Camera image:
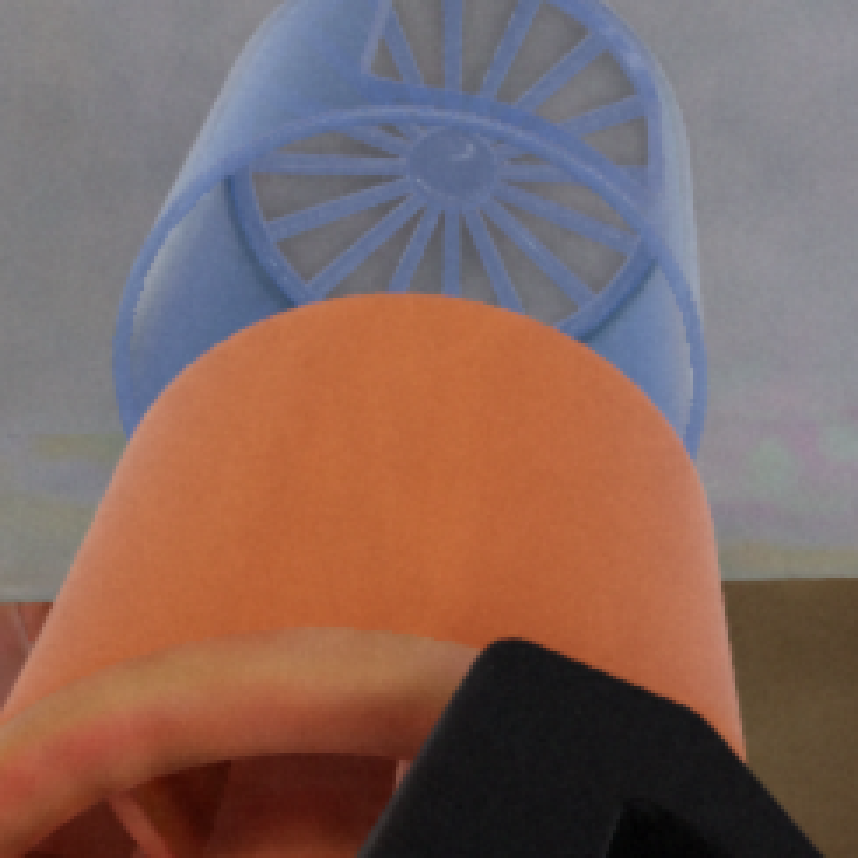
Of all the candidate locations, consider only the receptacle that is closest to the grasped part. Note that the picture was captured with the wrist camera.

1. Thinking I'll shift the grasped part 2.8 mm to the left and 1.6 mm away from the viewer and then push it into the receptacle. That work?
Yes. It's already straight, so go ahead.
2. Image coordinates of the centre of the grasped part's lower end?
[411, 562]
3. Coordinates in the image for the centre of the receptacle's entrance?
[410, 386]
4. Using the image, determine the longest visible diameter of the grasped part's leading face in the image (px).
609 px
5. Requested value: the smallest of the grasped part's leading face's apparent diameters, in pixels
509 px
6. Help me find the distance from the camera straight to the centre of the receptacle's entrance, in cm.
21.7 cm
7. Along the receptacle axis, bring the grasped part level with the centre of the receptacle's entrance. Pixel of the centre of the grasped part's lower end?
[442, 376]
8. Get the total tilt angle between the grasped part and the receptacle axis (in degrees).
0.9°
